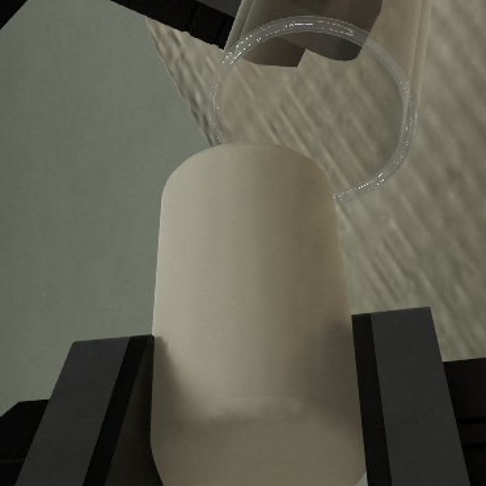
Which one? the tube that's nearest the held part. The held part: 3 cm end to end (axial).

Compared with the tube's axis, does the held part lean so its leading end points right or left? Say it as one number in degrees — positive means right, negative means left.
-14

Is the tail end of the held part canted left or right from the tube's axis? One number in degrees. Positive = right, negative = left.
14

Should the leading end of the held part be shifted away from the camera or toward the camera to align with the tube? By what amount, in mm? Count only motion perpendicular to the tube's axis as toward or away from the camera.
7.1 mm toward

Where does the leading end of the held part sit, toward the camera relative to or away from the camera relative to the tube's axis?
Away

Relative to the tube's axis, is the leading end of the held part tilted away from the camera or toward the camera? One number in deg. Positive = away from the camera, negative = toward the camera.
-16

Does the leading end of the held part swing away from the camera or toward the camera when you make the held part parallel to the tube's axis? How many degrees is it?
16° away
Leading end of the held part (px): (247, 191)
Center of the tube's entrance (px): (311, 118)
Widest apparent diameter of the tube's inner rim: 185 px
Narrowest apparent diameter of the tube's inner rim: 161 px
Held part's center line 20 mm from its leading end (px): (254, 369)
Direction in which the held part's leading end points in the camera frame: [-0.02, -0.81, 0.59]
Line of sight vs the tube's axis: 30°
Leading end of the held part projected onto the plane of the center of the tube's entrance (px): (254, 168)
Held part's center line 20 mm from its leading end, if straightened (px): (210, 316)
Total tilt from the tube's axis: 21°
